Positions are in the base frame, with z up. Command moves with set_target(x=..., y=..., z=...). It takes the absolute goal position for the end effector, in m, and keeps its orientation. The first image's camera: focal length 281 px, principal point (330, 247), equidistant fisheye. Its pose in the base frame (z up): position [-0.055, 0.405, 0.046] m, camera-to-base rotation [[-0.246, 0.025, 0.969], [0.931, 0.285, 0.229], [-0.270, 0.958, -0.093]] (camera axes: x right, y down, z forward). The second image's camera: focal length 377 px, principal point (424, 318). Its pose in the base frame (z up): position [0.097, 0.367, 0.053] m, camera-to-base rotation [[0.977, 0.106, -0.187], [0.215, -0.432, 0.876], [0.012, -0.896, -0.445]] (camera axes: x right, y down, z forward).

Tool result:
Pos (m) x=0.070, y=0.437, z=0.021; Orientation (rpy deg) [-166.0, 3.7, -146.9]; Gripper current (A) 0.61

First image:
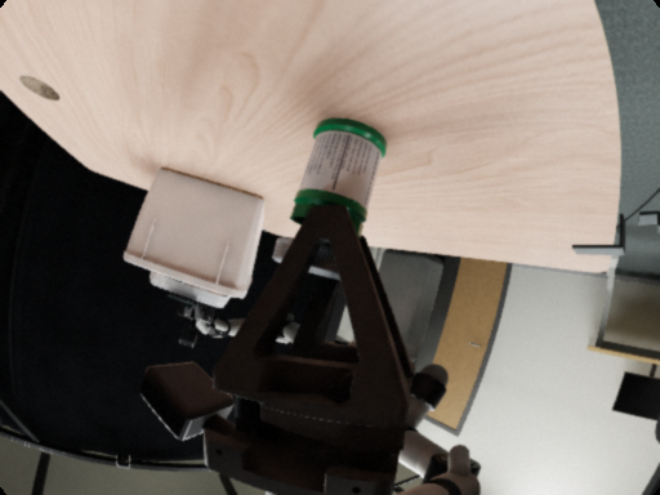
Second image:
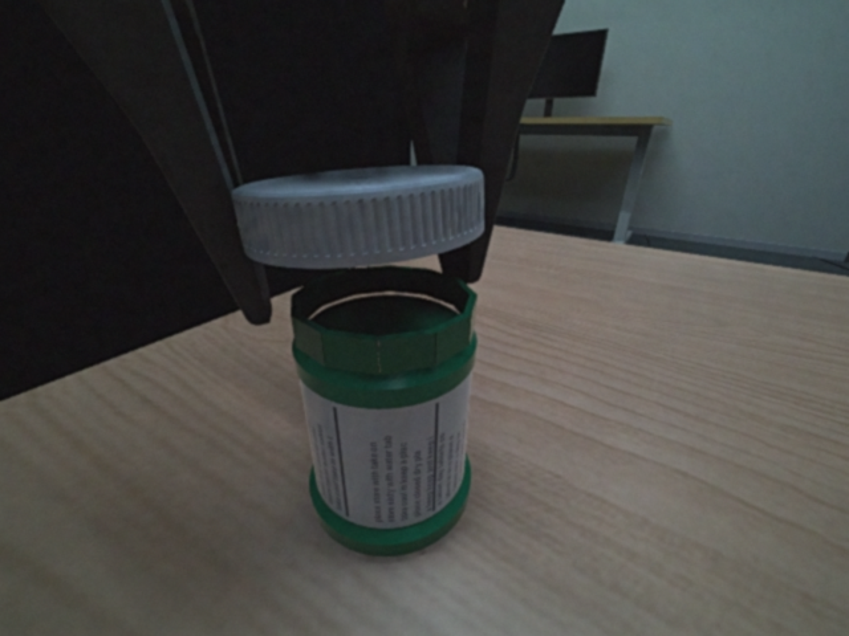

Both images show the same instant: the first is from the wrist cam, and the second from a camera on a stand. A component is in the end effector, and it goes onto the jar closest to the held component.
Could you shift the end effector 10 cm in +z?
set_target(x=0.070, y=0.437, z=0.121)
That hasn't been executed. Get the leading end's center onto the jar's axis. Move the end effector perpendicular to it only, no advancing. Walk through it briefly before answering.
Now at x=0.070, y=0.437, z=0.021
Move by x=0.003, y=0.000, z=0.000
x: 0.070 + 0.003 = 0.073
y: 0.437 + 0.000 = 0.437
z: 0.021 + 0.000 = 0.021
So: set_target(x=0.073, y=0.437, z=0.021)
